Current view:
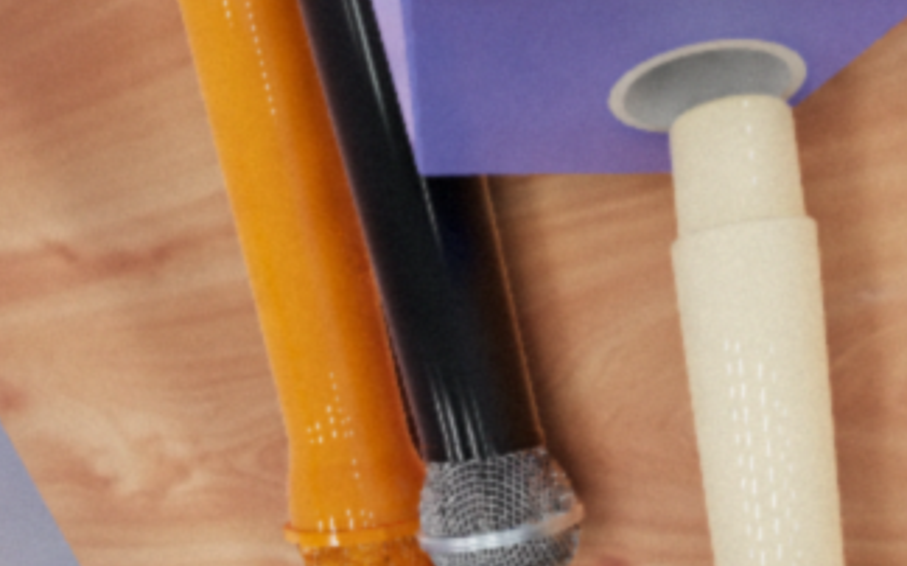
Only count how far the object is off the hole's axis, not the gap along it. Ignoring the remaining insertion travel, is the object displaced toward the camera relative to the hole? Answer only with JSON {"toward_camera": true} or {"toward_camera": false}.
{"toward_camera": false}
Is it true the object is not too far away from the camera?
No
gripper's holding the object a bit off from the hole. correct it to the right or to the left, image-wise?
to the left
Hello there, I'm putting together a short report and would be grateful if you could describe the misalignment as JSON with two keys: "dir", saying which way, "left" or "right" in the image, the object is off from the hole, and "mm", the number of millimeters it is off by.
{"dir": "right", "mm": 4}
